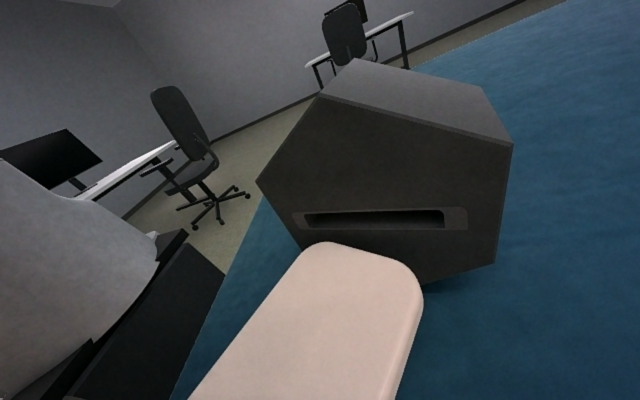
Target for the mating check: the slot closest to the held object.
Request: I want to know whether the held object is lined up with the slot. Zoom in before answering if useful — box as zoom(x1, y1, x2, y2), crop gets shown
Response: zoom(210, 70, 540, 400)
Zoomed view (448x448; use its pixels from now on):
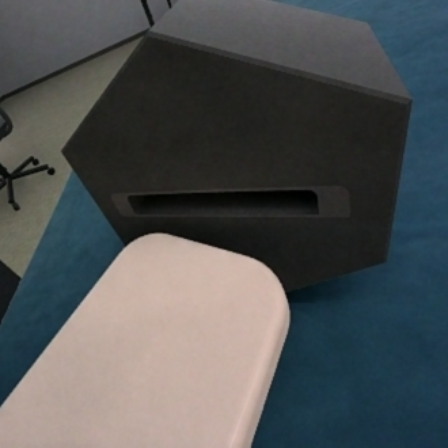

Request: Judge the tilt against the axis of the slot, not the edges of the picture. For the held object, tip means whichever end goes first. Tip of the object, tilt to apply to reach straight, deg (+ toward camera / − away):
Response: -4.8°

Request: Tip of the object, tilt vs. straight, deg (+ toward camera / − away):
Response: 4.8°

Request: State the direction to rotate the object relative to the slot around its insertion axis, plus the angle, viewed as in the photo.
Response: clockwise, 2.3°

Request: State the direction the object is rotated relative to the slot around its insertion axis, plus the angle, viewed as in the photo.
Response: counterclockwise, 2.3°

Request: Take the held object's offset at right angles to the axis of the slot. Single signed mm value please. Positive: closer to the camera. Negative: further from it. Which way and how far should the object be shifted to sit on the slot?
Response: 11.2

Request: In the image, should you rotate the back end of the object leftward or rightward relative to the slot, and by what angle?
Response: Rightward, 14.6°

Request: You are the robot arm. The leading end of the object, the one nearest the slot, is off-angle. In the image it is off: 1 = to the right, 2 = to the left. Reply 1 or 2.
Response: 1

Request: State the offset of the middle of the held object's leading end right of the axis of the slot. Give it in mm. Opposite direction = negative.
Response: 2.1

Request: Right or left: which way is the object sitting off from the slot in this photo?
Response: right

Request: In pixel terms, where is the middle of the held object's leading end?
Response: (206, 248)

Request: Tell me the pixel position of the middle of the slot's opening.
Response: (209, 203)

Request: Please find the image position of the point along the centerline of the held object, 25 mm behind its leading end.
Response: (160, 327)

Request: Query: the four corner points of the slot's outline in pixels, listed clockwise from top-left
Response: (124, 195), (317, 188), (319, 214), (135, 214)

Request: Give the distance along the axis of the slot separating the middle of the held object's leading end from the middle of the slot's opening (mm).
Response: 7.1

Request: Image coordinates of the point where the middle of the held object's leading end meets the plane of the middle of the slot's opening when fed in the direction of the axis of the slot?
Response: (210, 229)
